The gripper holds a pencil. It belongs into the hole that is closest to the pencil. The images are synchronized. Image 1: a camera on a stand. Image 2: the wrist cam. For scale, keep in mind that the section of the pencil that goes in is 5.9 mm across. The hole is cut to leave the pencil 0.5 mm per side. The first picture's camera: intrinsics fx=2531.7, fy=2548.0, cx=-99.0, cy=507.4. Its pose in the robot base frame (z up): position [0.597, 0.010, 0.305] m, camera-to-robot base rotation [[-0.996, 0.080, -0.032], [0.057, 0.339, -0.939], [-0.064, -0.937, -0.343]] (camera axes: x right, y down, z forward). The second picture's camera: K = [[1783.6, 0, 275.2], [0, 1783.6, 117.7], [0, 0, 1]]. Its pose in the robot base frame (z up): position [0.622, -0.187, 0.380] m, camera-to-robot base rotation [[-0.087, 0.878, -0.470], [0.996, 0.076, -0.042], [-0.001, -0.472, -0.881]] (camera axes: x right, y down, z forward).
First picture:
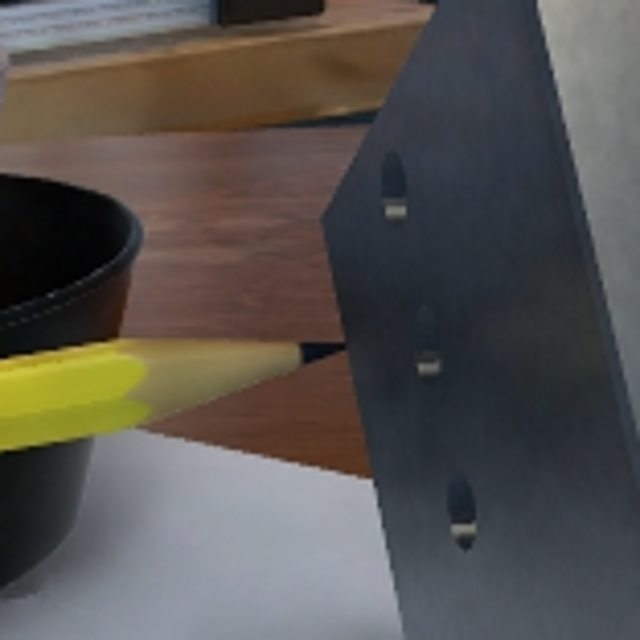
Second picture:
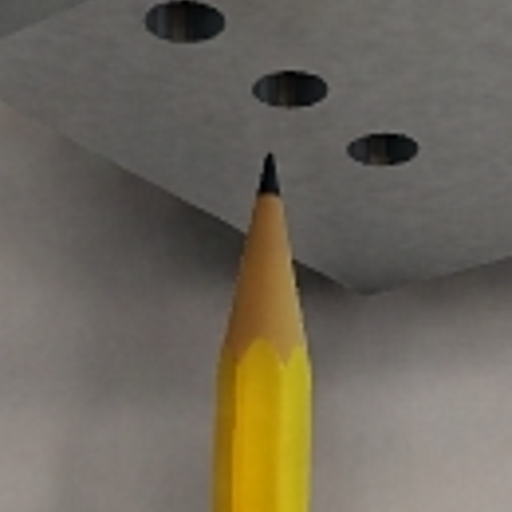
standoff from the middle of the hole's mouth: 6.3 mm
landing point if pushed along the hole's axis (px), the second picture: (270, 88)
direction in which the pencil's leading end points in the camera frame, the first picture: [0.98, -0.17, 0.06]
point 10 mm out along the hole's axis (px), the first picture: (312, 358)
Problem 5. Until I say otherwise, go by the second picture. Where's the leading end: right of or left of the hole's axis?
left
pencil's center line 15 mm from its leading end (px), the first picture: (175, 375)
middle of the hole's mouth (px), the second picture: (290, 90)
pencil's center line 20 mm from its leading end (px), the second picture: (263, 375)
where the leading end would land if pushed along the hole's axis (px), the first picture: (420, 338)
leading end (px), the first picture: (348, 345)
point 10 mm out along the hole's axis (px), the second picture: (289, 191)
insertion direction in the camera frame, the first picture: [0.99, -0.11, 0.11]
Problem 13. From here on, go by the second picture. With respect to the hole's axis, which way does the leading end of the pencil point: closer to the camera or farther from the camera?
closer
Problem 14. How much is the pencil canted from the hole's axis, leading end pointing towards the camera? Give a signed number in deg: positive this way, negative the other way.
4
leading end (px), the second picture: (269, 152)
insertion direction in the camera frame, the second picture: [0.01, -0.88, 0.47]
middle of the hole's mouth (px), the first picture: (427, 346)
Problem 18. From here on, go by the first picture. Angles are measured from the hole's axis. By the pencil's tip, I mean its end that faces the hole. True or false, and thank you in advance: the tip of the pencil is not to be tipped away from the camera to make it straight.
False
